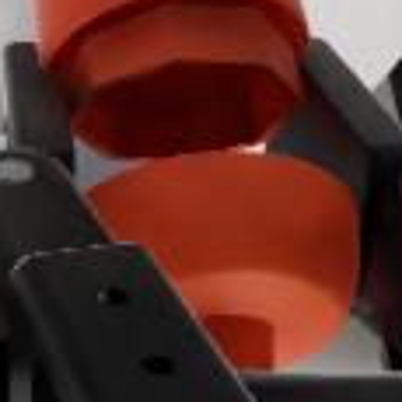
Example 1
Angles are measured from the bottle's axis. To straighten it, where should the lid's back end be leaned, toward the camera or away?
It should be leaned away from the camera.
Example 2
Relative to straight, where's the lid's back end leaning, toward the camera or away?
It's leaning toward the camera.
